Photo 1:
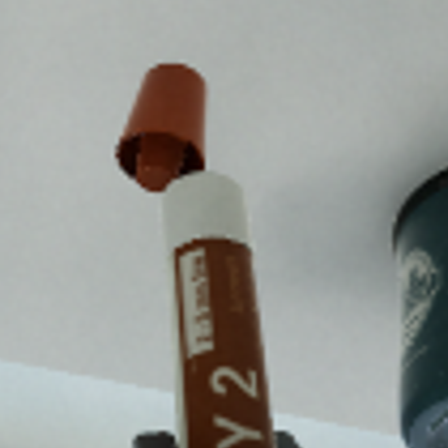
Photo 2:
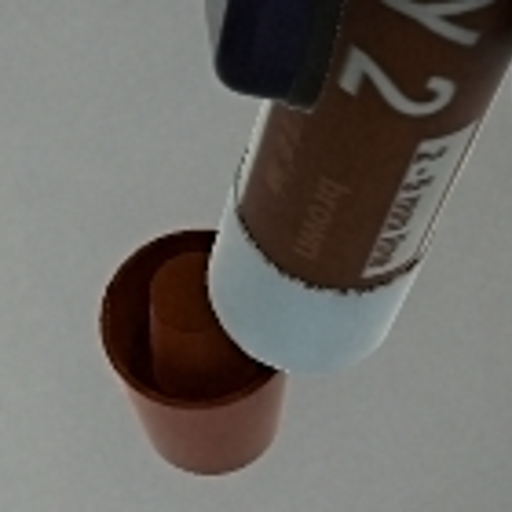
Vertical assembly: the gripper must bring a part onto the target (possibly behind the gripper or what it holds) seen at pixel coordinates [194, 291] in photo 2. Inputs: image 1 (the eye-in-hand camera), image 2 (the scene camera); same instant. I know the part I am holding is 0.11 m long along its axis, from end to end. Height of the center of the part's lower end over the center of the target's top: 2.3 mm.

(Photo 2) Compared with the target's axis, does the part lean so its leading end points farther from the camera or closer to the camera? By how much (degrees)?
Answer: closer, 1°
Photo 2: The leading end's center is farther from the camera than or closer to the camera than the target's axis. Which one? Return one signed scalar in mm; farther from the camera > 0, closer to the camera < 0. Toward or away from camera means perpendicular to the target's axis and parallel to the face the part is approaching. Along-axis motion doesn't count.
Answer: -2.0
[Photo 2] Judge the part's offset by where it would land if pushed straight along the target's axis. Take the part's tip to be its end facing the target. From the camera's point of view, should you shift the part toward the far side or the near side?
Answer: The far side
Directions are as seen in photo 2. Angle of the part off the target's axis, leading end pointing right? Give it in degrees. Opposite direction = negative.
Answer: -12
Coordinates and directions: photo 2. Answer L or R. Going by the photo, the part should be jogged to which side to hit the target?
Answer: L
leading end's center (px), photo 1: [202, 199]
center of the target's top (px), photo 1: [155, 180]
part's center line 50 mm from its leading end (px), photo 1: [225, 417]
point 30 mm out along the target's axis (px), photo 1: [132, 301]
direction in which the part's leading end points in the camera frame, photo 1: [-0.03, -0.88, 0.47]
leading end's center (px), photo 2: [301, 291]
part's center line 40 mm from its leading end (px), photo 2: [398, 49]
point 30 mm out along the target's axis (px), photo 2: [171, 128]
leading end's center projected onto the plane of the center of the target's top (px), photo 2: [301, 302]
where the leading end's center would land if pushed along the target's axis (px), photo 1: [204, 190]
